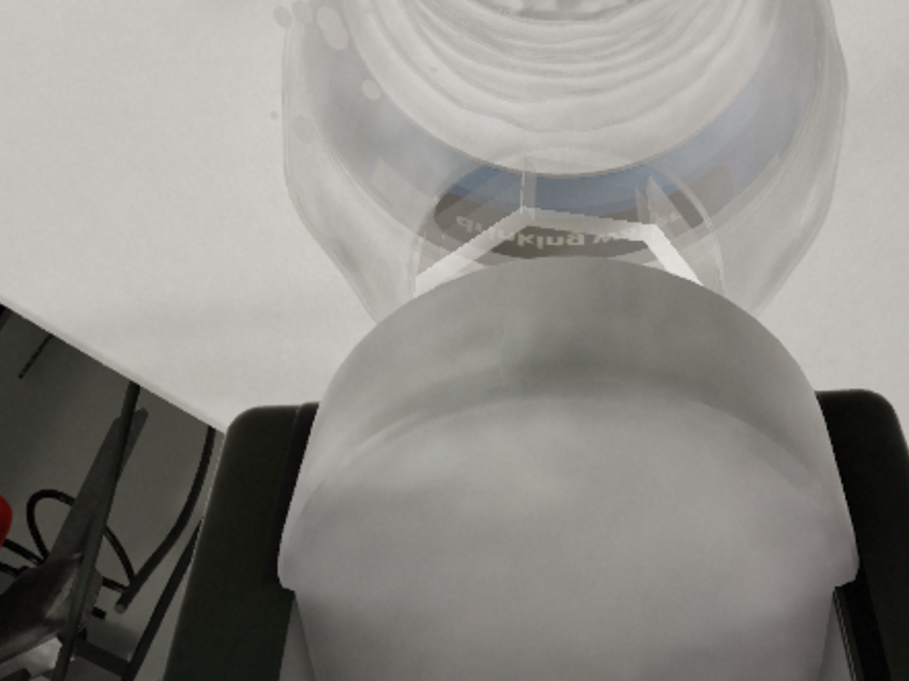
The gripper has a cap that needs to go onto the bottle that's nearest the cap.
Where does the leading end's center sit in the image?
(569, 476)

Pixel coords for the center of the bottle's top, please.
(566, 353)

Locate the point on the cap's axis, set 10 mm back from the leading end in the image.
(567, 596)

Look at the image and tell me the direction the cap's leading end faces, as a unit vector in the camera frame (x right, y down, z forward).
[0.08, -0.51, 0.86]

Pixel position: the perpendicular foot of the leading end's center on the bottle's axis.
(566, 545)

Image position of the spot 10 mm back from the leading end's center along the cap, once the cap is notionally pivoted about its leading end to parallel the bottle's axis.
(568, 597)

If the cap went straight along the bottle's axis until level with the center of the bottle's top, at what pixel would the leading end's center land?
(568, 290)

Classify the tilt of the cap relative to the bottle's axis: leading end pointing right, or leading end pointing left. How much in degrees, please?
0°

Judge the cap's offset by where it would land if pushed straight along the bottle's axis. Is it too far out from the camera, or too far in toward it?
Too far in toward the camera, 5.3 mm.

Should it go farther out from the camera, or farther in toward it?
Farther out from the camera, 5.3 mm.

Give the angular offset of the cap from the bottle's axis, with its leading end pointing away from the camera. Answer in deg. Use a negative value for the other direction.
0

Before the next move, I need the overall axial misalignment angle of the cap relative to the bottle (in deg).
0°
